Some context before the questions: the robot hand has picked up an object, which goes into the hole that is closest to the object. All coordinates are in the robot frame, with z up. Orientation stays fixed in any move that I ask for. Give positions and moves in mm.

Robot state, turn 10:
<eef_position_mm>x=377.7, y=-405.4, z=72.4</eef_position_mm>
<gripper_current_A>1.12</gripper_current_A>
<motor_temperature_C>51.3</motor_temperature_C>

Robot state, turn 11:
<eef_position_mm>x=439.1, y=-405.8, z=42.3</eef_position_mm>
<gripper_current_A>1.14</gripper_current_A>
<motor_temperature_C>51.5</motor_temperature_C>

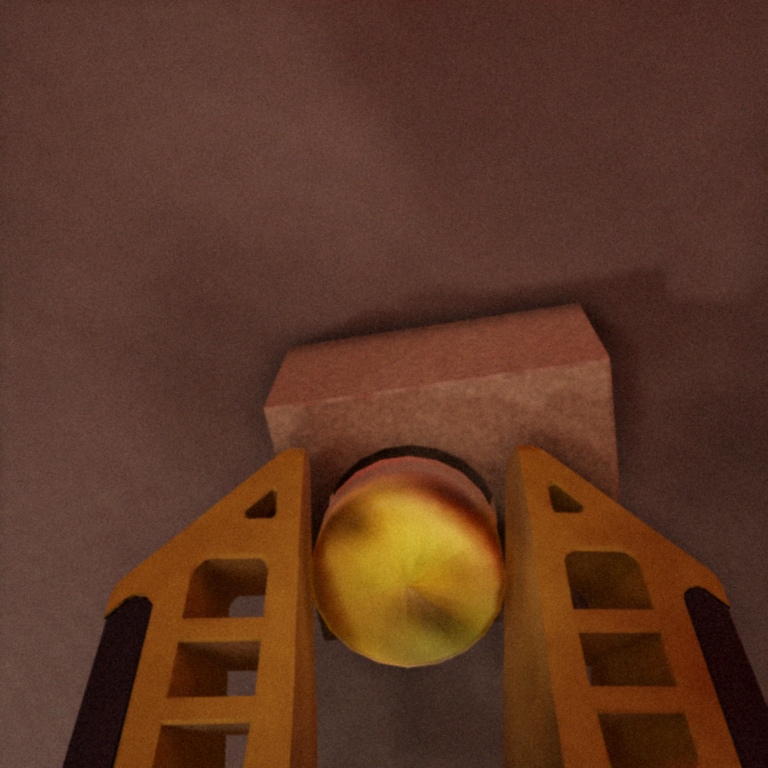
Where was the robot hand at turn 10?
x=377.7, y=-405.4, z=72.4
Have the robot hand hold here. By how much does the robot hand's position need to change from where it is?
x=0.0, y=0.0, z=0.0
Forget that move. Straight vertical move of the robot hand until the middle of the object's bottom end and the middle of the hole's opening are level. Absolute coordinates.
x=439.1, y=-405.8, z=31.9
